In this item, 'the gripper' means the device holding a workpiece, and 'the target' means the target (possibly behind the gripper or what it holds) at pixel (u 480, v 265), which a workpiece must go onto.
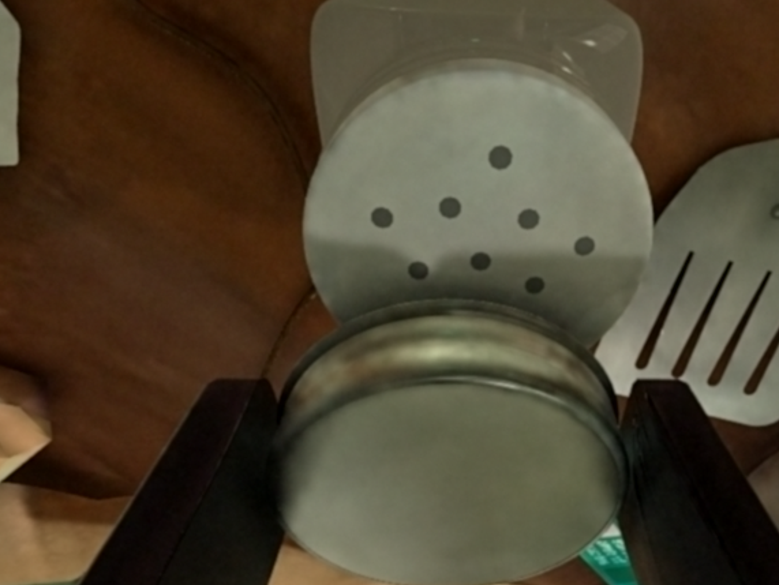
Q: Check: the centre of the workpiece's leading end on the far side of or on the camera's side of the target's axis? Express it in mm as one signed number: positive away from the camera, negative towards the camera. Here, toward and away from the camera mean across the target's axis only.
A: 23
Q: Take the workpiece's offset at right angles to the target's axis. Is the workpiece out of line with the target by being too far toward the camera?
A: No
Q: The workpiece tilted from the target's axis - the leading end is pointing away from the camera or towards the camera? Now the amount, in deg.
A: away, 1.0°
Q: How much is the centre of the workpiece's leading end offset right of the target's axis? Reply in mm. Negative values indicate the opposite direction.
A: -4
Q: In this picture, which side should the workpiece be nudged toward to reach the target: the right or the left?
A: It should be nudged toward the right.
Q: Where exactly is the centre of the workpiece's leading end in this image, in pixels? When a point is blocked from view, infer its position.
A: (452, 436)
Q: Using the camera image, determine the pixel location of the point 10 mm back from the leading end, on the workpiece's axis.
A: (451, 499)
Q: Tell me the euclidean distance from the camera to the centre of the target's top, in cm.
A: 6.0 cm
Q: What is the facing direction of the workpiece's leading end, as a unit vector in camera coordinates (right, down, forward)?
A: [-0.05, -0.66, 0.75]
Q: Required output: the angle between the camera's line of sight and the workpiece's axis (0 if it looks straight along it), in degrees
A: 48.4°
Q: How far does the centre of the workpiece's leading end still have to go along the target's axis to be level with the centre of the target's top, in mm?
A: 5 mm
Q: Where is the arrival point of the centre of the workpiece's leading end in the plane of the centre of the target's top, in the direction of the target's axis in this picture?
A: (452, 407)
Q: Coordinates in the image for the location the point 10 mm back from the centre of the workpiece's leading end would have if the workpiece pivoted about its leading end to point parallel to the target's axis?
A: (451, 500)
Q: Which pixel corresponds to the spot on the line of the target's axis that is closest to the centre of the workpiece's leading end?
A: (481, 292)
